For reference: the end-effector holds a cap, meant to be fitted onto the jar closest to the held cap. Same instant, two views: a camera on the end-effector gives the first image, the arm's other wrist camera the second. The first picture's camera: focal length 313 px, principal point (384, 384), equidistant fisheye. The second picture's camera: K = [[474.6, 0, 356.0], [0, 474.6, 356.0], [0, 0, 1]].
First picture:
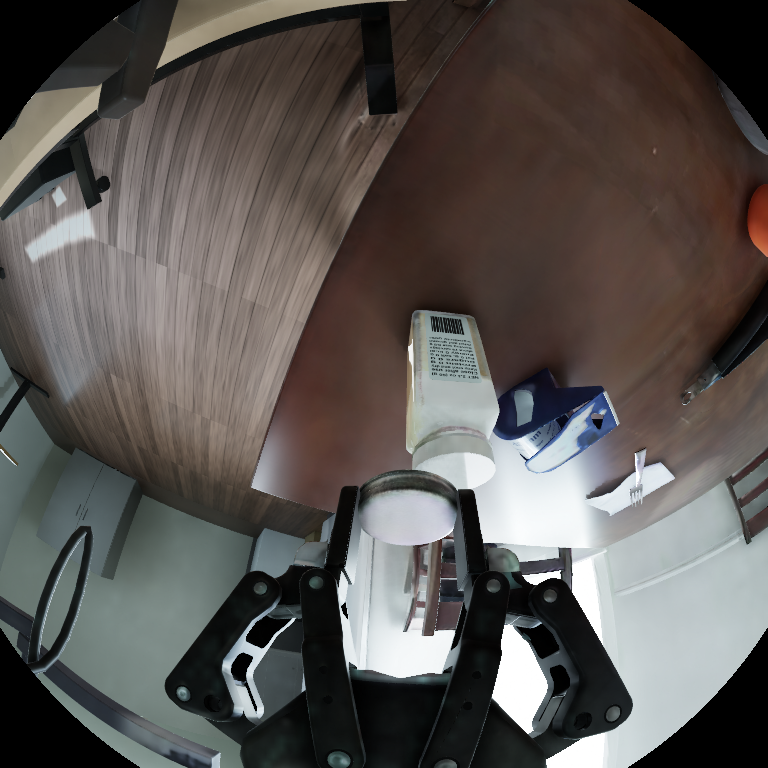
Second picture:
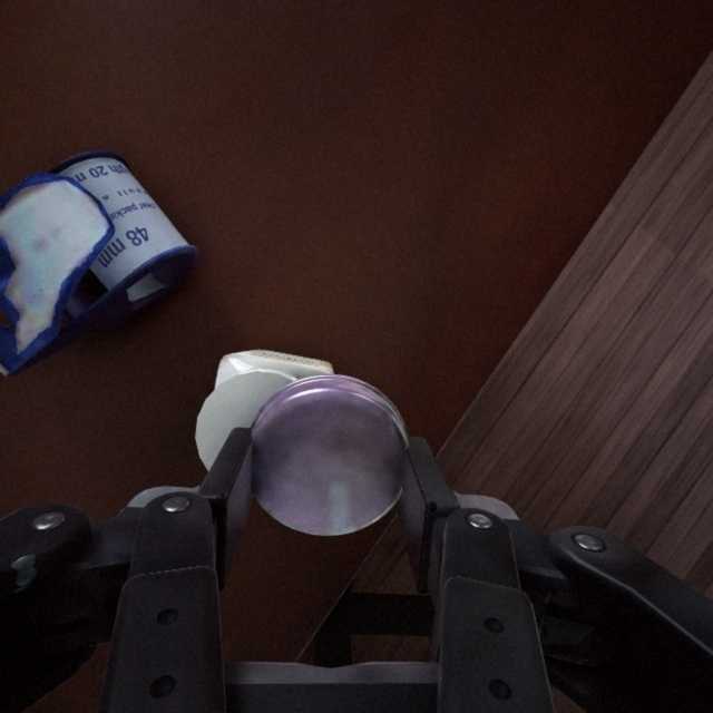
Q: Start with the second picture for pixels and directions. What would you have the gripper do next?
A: Tilt the cap's tail end 13 degrees up in the image, pivoting on its leading end. Move the cap 21.0 mm left and 1.5 mm up in the image. Then guide it straight on.

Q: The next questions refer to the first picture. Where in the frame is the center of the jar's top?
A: (454, 474)

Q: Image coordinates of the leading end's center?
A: (408, 502)

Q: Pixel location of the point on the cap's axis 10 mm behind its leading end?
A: (407, 521)

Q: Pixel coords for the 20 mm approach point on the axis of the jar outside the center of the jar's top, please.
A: (457, 515)

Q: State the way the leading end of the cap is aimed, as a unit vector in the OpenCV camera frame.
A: [0.08, -0.53, 0.84]

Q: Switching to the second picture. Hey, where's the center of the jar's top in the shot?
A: (259, 434)

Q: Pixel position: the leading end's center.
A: (328, 448)

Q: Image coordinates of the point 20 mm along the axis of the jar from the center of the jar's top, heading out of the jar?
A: (248, 449)

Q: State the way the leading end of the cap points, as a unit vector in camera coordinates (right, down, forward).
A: [-0.05, -0.26, 0.96]

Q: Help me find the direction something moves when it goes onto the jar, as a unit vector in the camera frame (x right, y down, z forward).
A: [-0.06, -0.04, 1.00]

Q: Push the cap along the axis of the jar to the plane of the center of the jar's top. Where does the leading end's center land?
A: (328, 438)

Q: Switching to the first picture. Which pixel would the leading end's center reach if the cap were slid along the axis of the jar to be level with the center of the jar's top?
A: (408, 475)
